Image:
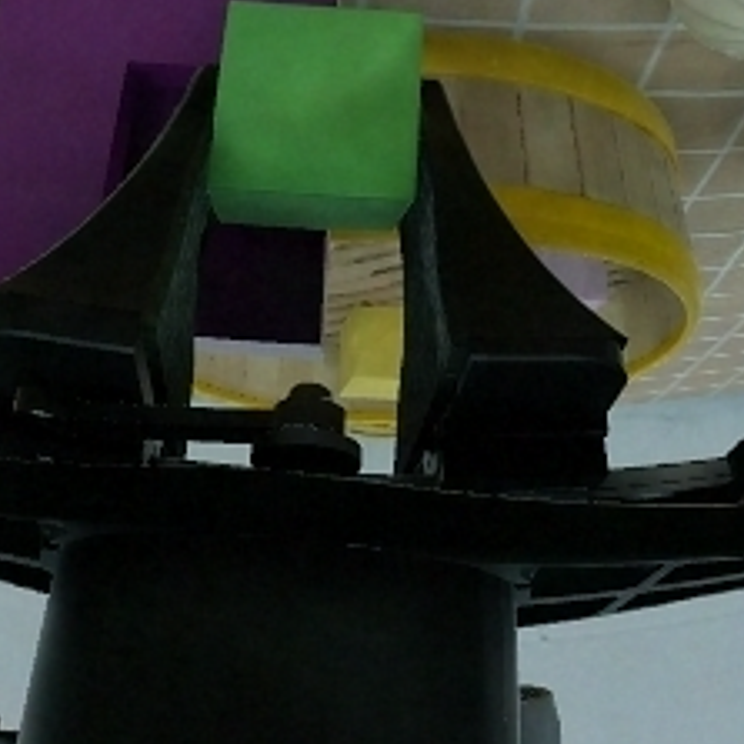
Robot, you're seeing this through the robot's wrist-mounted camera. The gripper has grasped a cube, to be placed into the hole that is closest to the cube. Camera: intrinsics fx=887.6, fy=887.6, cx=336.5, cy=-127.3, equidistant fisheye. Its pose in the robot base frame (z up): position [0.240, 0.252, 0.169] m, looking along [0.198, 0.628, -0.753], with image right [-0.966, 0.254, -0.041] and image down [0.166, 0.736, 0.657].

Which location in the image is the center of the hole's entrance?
[195, 141]
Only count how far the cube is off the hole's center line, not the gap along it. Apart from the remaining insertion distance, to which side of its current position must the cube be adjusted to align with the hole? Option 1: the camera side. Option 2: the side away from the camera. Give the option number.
2
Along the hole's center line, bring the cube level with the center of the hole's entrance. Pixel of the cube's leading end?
[313, 160]
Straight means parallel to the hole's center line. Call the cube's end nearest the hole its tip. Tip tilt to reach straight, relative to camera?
4° toward the camera.
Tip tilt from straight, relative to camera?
4° away from the camera.
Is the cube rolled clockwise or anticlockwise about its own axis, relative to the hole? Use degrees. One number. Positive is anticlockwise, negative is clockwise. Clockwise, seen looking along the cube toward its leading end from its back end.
0
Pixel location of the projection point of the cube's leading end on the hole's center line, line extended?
[189, 127]
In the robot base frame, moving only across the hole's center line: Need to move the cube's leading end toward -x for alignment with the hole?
no
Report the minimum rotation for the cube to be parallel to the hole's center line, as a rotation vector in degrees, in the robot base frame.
[3, 0, 4]
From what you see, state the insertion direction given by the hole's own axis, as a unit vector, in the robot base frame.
[0.26, 0.94, -0.22]
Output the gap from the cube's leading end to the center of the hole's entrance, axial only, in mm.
8.4
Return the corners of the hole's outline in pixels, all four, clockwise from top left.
[123, 60], [287, 70], [275, 226], [100, 212]
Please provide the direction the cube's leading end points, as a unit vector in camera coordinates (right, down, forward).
[-0.07, 0.54, 0.84]
